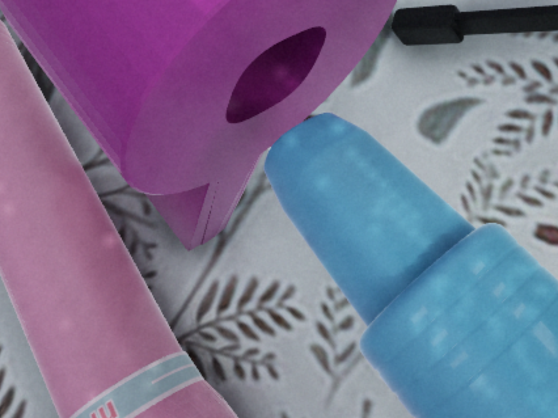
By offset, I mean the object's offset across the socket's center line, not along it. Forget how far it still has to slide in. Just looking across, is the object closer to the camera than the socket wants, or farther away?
closer

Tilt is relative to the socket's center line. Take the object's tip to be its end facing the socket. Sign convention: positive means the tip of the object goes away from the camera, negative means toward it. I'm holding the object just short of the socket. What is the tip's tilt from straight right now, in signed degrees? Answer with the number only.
4.5

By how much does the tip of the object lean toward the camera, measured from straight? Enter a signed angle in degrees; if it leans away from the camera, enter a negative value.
-4.5°

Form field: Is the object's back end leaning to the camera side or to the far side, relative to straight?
The back end leans 4.5° to the camera side.

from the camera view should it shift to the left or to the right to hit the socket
to the right

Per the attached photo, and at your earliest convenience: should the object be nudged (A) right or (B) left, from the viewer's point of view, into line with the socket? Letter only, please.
A
